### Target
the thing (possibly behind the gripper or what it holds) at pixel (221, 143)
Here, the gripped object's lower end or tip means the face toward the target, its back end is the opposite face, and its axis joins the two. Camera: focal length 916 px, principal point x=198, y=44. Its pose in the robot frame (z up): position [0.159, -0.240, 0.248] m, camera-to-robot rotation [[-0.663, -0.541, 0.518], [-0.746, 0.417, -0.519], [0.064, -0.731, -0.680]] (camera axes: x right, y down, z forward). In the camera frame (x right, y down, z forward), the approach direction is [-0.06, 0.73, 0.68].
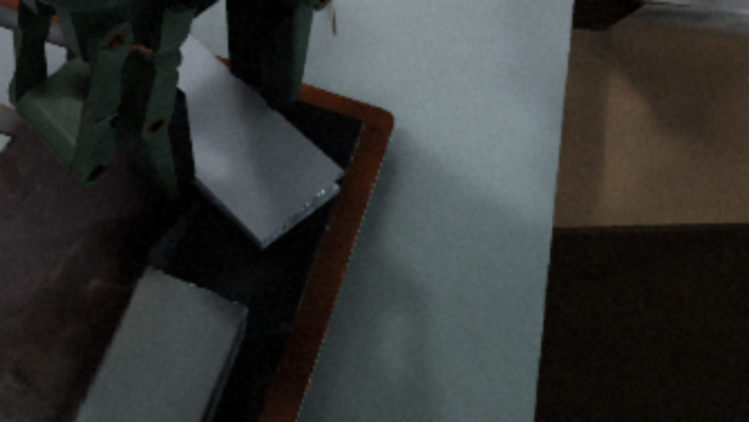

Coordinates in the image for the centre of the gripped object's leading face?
x=222, y=132
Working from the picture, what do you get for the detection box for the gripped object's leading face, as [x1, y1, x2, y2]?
[109, 35, 343, 245]
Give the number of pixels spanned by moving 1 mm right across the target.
3.0
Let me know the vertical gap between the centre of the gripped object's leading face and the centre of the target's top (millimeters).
6.1
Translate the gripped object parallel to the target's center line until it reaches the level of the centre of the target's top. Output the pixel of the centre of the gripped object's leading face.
x=220, y=144
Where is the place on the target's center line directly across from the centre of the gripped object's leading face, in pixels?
x=222, y=130
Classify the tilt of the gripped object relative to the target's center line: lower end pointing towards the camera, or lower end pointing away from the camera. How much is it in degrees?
12° away
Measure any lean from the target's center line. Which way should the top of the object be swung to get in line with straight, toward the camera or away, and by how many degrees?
Away from the camera, 12°
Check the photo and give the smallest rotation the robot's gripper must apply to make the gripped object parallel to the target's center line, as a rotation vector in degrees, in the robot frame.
[13, 3, 0]
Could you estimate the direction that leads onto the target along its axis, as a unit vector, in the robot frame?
[0.00, 0.00, -1.00]
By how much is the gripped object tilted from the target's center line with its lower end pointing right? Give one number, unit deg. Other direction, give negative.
+6
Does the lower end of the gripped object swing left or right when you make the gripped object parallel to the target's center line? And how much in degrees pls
6° left
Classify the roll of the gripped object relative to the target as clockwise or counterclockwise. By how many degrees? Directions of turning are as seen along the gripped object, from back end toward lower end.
1° clockwise
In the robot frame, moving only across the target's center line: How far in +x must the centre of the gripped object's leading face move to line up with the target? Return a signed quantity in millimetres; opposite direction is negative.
+0.3
